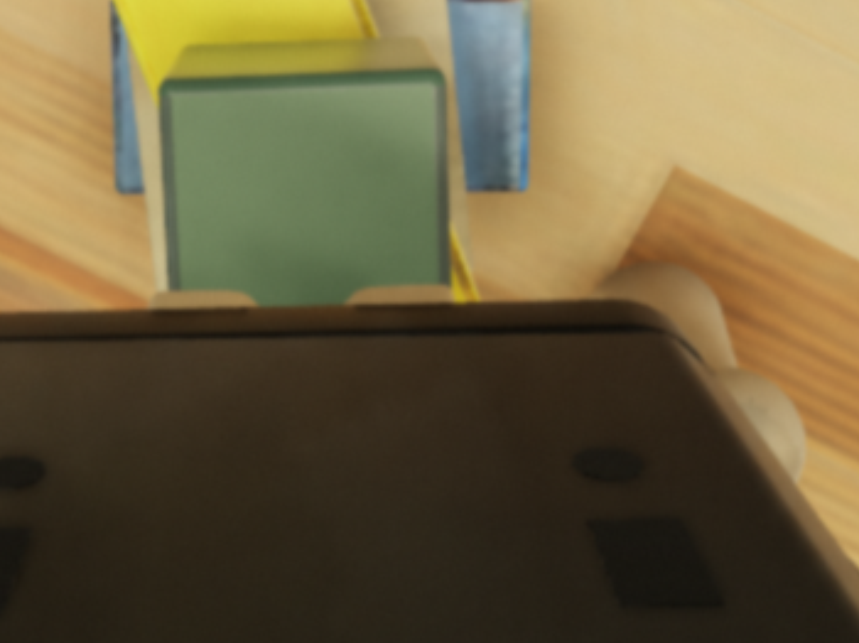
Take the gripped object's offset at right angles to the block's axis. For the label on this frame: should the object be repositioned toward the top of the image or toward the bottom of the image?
Top
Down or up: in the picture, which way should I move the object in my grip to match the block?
up
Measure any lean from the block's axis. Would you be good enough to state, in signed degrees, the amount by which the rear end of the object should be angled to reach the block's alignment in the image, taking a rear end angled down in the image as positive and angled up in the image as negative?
-13°
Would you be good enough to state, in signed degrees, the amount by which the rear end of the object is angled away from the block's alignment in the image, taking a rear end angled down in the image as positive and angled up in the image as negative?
+13°
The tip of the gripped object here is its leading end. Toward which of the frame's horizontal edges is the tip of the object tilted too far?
Toward the top edge
